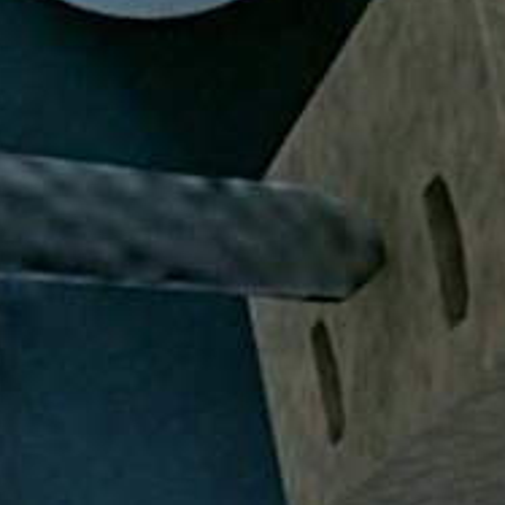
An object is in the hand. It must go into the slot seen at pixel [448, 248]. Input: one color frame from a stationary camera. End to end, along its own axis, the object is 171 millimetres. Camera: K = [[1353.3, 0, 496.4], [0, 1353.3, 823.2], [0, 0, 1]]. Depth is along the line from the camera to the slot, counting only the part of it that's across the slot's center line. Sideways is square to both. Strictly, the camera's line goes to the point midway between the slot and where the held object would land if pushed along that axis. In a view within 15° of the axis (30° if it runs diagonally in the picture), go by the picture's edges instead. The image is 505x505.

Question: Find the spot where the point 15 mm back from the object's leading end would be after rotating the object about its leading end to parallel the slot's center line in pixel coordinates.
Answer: (211, 236)

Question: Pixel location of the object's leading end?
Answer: (379, 247)

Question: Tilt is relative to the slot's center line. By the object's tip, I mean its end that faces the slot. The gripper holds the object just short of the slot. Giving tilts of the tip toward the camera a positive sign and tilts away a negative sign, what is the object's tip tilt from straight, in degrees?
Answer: -4°

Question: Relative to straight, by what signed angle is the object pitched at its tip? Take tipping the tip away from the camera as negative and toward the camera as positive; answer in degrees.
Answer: -4°

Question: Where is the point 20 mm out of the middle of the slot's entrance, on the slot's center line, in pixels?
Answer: (208, 232)

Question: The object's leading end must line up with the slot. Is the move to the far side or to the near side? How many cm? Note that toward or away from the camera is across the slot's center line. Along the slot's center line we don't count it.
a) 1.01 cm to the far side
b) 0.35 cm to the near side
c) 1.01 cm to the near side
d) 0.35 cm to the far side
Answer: c

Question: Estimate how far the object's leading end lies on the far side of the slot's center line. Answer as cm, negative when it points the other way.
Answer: 1.01

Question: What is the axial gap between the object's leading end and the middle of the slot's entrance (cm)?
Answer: 0.11

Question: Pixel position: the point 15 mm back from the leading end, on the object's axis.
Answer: (216, 230)

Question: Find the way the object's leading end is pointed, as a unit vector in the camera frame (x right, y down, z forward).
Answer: [0.82, -0.15, 0.56]

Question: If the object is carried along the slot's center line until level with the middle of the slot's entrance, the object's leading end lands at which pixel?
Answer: (391, 248)

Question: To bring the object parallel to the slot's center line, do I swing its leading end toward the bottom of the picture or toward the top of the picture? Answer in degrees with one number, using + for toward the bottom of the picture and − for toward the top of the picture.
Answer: -2
